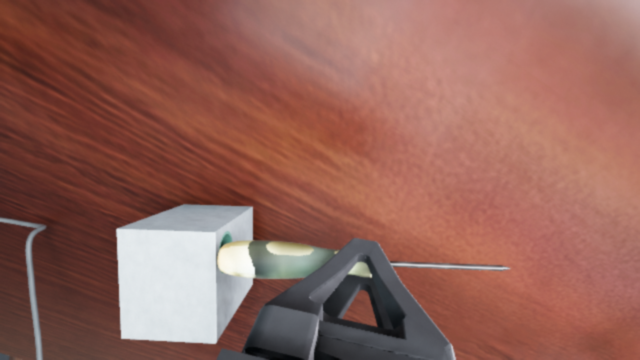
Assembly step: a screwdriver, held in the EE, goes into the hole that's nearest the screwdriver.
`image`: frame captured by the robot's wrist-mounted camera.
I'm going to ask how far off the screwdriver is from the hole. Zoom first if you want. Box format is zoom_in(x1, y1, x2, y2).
zoom_in(160, 140, 380, 360)
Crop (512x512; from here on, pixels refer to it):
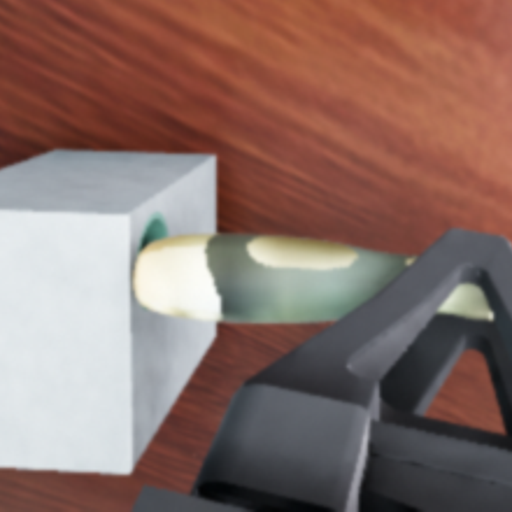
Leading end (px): (138, 273)
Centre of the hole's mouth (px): (153, 260)
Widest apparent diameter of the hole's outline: 85 px
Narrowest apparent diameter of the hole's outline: 27 px
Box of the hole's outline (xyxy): [138, 218, 167, 303]
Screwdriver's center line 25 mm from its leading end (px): (241, 277)
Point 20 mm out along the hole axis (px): (230, 263)
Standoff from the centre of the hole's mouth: 1.1 mm
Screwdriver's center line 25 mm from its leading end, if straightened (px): (241, 278)
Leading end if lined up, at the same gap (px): (157, 260)
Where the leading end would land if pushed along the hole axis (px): (134, 273)
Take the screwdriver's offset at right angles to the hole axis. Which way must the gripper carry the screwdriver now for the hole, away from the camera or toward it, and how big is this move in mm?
Away from the camera, 12.8 mm.
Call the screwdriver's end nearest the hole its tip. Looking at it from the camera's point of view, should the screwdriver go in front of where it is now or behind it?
behind
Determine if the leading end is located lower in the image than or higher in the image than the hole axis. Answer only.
Lower
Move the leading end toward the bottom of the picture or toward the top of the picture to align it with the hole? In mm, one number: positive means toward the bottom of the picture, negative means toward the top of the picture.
-3.4
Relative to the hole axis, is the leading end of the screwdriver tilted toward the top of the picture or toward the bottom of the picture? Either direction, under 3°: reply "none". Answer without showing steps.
none
